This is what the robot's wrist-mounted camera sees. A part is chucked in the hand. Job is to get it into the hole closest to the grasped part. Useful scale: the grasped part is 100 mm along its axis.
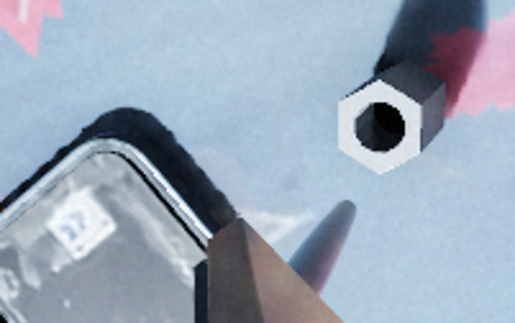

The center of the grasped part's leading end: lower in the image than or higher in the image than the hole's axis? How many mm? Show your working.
Leading end at (345, 210), hole at (379, 127)
Gap along the axis ≈ 23.4 mm
Pushed straight in, it lands at (380, 174)
Its miss has a component of 47.1 px down in the image
Scale that way ≈ 5.6 px/mm
Offset = 47.1 / 5.6 = 8.4 mm
So: lower, 8.4 mm
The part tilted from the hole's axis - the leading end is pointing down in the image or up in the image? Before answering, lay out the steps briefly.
Leading end at (345, 210)
30 mm back along its center line: (315, 259)
If it were straight, that would be at (289, 270)
The difference has a component of 10.6 px up in the image
At about 7.07 px/mm, that's 10.6 / 7.07 = 1.5 mm
Its back end leans asin(1.5 / 30) = 3° that way, so its leading end points down in the image
So: down
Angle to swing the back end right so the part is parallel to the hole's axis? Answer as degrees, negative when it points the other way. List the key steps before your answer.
Leading end at (345, 210)
30 mm back along its center line: (315, 259)
If it were straight, that would be at (289, 270)
The difference has a component of 25.5 px right
At about 7.1 px/mm, that's 25.5 / 7.1 = 3.6 mm
Its back end leans asin(3.6 / 30) = 7° that way, so its leading end points left
So: -7
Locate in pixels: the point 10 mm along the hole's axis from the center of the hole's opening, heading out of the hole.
(365, 140)
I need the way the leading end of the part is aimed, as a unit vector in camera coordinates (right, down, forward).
[-0.02, -0.06, 1.00]
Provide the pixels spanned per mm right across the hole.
5.6
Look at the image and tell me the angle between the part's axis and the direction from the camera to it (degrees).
15°
